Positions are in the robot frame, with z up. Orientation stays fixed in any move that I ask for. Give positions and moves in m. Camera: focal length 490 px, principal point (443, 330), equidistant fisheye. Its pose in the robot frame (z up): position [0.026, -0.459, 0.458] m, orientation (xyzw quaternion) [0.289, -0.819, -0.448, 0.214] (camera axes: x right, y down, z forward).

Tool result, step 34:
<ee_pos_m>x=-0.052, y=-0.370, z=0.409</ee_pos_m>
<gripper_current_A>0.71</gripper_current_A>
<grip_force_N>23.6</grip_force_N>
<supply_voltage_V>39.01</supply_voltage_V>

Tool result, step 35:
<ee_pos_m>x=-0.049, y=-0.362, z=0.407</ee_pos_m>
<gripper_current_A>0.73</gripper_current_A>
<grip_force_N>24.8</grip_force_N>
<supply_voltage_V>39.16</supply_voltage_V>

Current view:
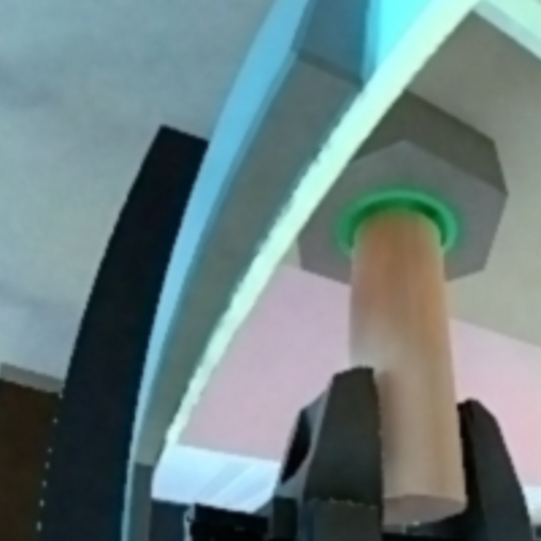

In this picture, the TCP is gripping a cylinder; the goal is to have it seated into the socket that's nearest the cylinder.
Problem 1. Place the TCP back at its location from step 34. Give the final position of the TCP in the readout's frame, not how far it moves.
x=-0.052, y=-0.370, z=0.409

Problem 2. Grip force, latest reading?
24.8 N
